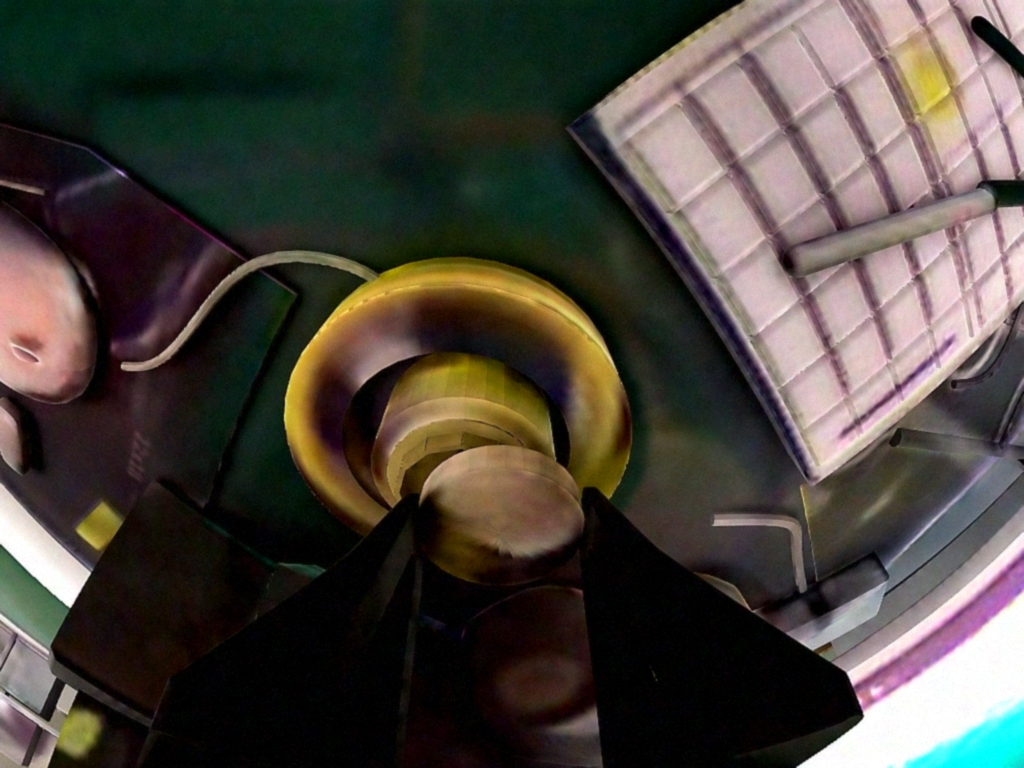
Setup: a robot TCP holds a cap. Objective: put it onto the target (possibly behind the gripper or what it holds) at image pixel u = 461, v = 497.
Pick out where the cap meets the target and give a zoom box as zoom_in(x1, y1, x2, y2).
zoom_in(310, 320, 680, 690)
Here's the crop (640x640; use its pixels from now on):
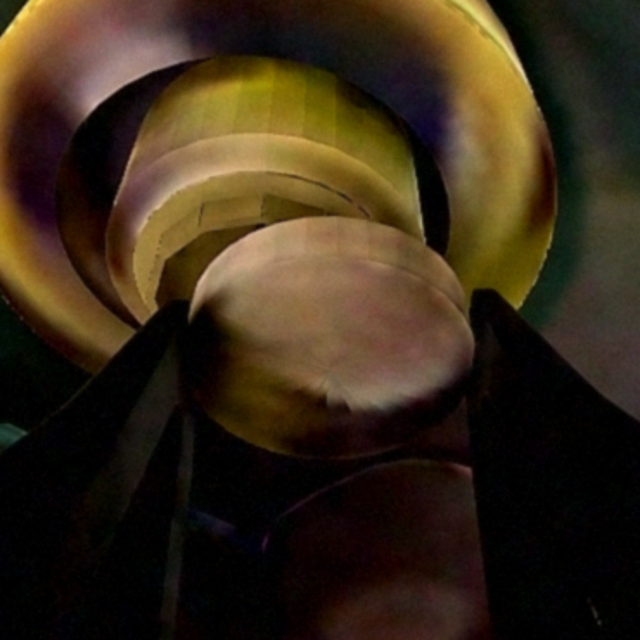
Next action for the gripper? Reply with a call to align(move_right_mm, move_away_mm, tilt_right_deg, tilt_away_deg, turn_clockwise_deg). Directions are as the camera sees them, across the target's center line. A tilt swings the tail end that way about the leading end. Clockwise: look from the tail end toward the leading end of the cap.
align(-10.0, 0.0, 0, 3, 0)
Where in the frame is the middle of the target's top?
x=261, y=306
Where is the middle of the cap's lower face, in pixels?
x=329, y=328
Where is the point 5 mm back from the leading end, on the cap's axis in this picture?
x=329, y=353
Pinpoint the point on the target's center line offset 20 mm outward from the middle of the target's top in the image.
x=252, y=413
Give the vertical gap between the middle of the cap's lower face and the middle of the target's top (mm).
4 mm
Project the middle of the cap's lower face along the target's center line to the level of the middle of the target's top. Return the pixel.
x=329, y=309
